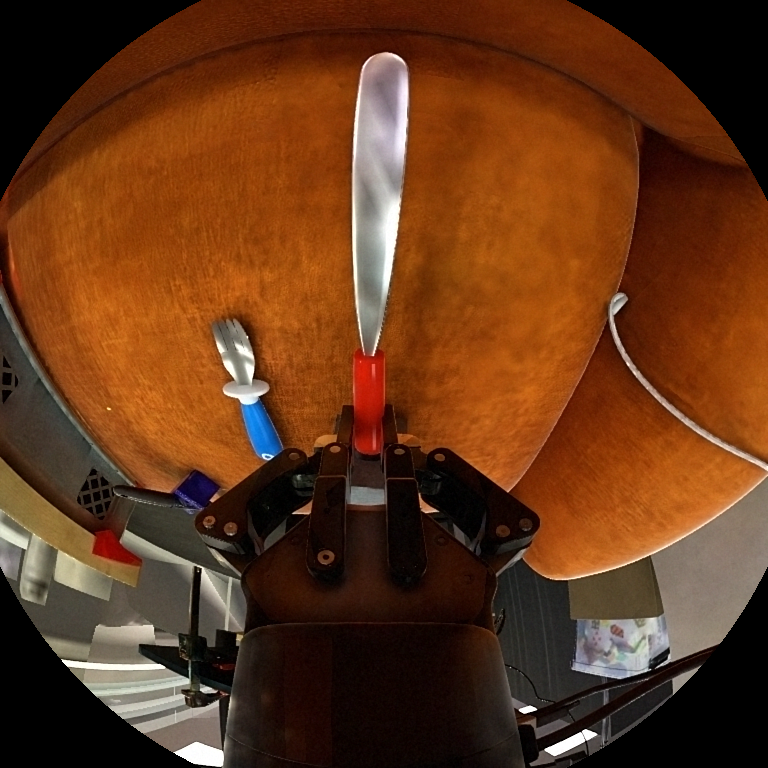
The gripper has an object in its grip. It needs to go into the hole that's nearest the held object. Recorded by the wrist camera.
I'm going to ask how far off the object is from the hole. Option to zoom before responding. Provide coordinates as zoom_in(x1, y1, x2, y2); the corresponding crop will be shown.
zoom_in(320, 370, 440, 490)
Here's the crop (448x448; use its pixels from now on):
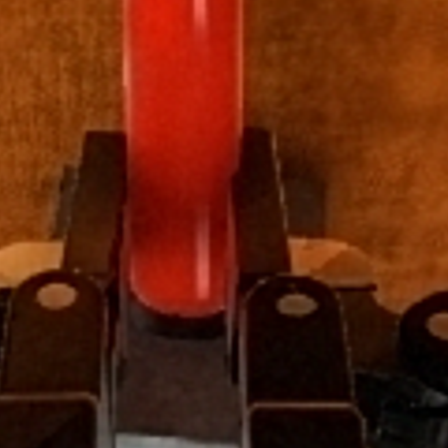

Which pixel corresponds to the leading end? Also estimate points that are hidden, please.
[184, 303]

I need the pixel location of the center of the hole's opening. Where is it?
[184, 311]

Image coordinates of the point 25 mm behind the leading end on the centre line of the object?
[184, 217]

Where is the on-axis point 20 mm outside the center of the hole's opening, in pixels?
[183, 249]

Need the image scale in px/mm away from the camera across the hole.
4.8

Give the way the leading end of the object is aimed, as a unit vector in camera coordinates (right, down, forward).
[-0.04, 0.72, 0.69]

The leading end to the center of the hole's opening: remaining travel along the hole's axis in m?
0.0023 m

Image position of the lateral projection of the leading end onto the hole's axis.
[184, 304]

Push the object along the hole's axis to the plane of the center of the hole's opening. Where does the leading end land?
[184, 309]

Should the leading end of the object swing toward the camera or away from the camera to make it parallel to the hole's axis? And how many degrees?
away, 2°

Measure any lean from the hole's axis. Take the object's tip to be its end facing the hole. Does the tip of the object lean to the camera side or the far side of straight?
It leans to the camera side, by 2°.

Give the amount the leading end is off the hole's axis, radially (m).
0.0003 m
